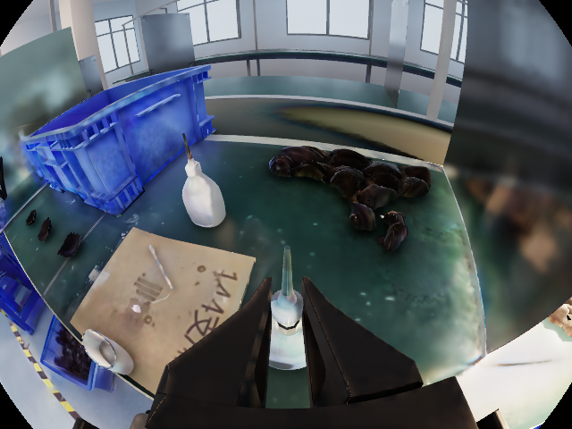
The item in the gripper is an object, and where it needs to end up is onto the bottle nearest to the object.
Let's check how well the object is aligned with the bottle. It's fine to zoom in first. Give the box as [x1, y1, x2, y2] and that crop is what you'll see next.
[240, 250, 340, 350]
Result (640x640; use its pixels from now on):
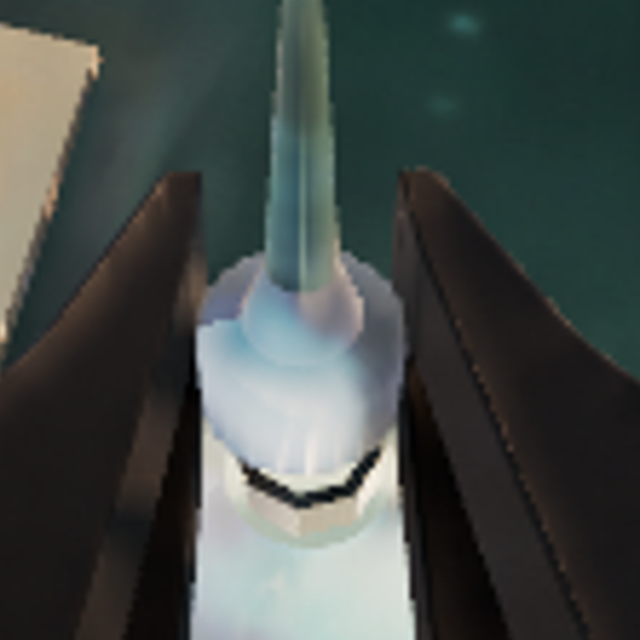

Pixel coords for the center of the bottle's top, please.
[307, 439]

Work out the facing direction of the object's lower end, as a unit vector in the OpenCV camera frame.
[0.00, 0.81, 0.59]

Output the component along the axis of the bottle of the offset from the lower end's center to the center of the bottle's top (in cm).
0.31 cm

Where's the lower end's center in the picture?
[300, 390]

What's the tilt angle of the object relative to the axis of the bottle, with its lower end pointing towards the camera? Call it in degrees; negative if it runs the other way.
8

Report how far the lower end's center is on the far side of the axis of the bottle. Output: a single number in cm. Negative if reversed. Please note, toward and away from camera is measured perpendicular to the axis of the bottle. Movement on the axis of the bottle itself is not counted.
0.32

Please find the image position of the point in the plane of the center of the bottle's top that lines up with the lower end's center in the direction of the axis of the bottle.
[301, 404]

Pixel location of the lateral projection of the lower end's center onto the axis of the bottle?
[307, 426]

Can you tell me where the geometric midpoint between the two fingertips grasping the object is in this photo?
[298, 228]

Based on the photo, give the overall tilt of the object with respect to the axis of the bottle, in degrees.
8°
